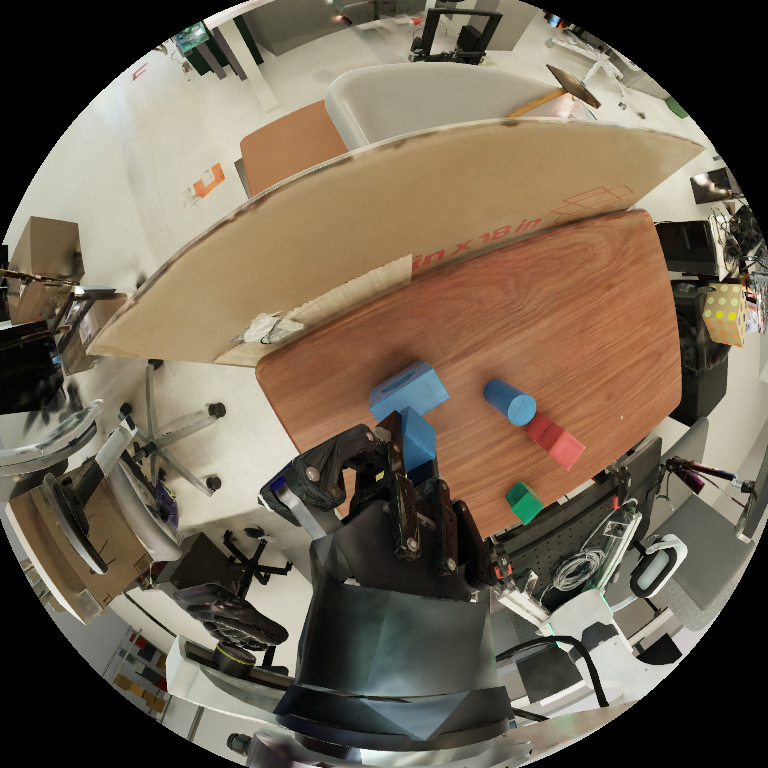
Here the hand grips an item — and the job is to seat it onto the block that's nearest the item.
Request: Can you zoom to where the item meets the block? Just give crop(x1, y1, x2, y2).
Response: crop(340, 350, 490, 500)
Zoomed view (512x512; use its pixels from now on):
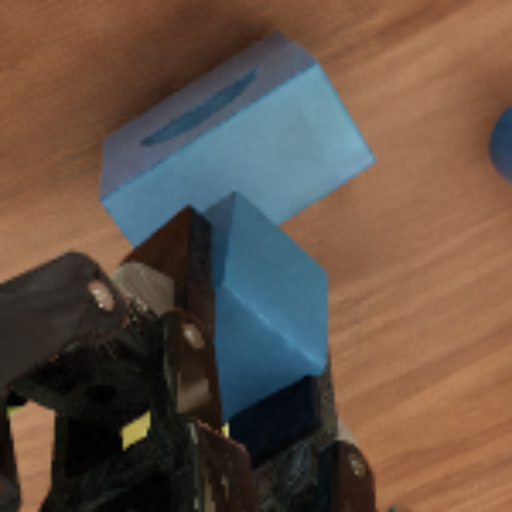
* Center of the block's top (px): (240, 181)
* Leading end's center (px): (232, 265)
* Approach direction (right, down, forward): [-0.03, -0.24, 0.97]
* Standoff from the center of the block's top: 25.7 mm
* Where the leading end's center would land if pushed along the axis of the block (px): (220, 223)

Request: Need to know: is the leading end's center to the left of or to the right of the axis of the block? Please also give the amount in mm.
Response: 7.5 mm left

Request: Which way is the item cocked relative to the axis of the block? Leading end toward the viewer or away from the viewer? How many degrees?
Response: 14° toward

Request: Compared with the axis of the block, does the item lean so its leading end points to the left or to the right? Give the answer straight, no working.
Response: Right

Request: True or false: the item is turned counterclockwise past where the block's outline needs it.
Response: True

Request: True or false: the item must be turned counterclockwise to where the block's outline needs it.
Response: False

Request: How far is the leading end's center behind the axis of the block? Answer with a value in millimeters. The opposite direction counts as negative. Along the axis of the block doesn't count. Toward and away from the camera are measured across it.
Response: +8.3

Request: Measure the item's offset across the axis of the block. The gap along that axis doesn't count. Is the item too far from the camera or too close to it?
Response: Too far from the camera, by 8.3 mm.
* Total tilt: 21°
